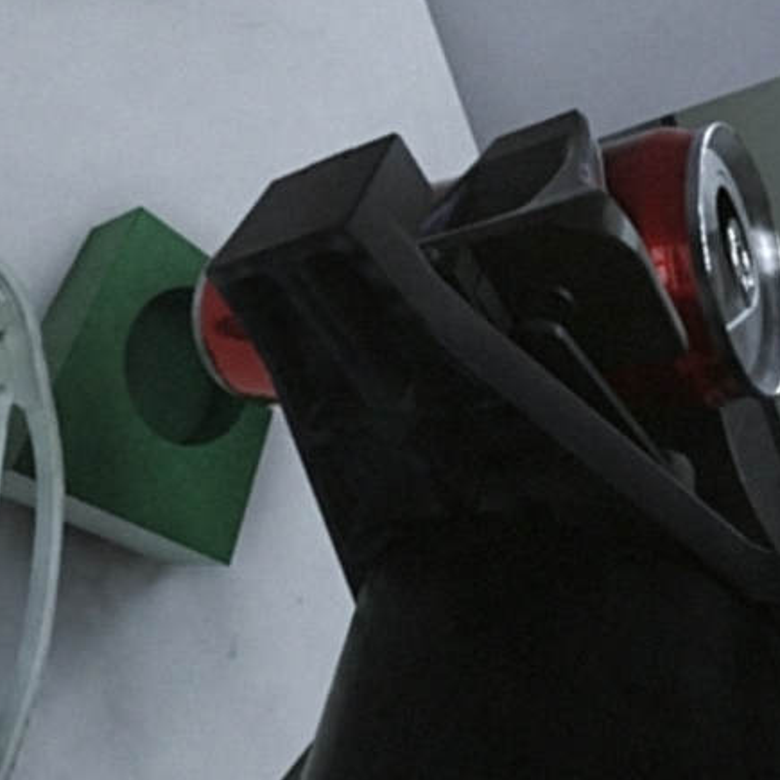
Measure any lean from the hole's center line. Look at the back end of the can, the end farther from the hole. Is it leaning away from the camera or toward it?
Toward it
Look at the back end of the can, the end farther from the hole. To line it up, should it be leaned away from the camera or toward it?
Away
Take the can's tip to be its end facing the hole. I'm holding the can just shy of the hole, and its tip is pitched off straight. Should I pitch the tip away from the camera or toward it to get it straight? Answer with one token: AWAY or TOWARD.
TOWARD
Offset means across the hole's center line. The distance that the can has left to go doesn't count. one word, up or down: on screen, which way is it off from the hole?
up
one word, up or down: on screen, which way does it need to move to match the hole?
down
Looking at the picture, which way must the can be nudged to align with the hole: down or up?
Down
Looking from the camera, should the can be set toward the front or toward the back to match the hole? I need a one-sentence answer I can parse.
It should be set toward the back.
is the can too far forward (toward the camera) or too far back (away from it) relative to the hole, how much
too far forward, 13.2 mm
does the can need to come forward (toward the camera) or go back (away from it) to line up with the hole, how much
back, 13.2 mm
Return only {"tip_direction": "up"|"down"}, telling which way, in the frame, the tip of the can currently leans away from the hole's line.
{"tip_direction": "up"}
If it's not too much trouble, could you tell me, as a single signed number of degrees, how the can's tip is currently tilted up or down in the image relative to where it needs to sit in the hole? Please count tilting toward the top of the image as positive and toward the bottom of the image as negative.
+6°
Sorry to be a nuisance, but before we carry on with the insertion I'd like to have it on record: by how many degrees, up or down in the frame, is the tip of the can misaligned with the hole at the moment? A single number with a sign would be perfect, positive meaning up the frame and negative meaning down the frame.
+6°
